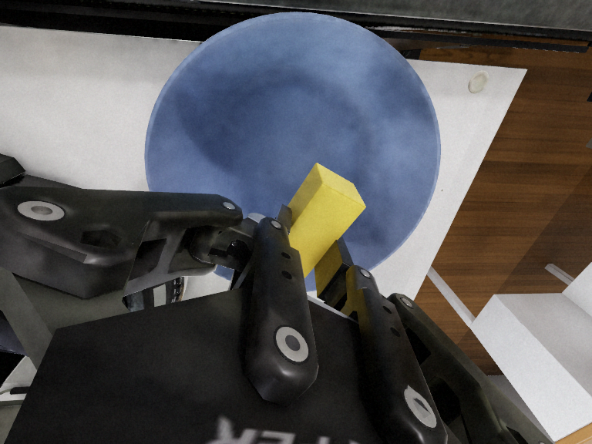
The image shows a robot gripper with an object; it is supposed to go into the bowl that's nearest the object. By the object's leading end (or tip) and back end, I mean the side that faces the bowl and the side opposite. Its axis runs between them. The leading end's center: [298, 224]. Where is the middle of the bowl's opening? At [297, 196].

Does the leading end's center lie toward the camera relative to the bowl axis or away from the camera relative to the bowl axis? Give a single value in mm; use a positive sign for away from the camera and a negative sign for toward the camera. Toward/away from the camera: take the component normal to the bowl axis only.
18
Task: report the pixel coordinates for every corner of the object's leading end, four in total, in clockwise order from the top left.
[316, 161], [353, 183], [284, 271], [252, 259]
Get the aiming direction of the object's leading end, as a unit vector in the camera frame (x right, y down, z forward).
[-0.05, -0.57, 0.82]
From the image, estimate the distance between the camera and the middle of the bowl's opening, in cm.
14.7 cm
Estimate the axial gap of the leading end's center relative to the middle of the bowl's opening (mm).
4 mm
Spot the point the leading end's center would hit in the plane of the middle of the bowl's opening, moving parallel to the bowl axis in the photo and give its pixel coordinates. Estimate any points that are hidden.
[297, 221]
